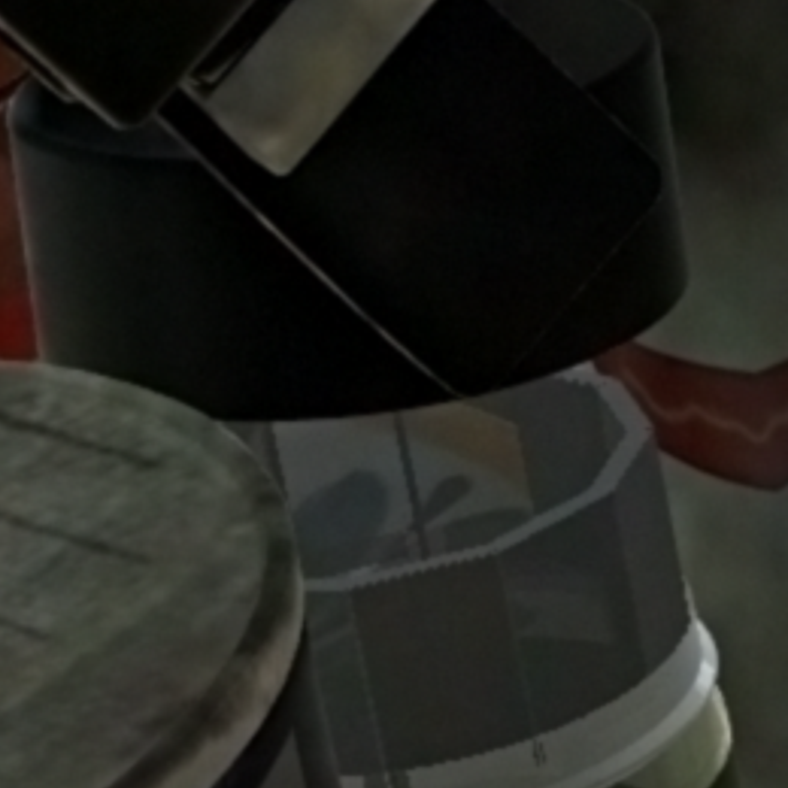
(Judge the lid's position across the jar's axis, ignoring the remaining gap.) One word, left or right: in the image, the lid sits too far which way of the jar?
right

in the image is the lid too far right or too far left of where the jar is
too far right

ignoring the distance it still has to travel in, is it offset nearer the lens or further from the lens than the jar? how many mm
further from the lens, 1 mm

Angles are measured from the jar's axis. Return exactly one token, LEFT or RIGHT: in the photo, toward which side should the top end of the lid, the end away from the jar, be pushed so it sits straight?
LEFT

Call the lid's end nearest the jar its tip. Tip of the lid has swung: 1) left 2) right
1

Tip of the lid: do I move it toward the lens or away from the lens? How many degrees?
Away from the lens, 2°

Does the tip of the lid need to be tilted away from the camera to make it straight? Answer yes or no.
yes

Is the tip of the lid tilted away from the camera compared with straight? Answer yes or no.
no
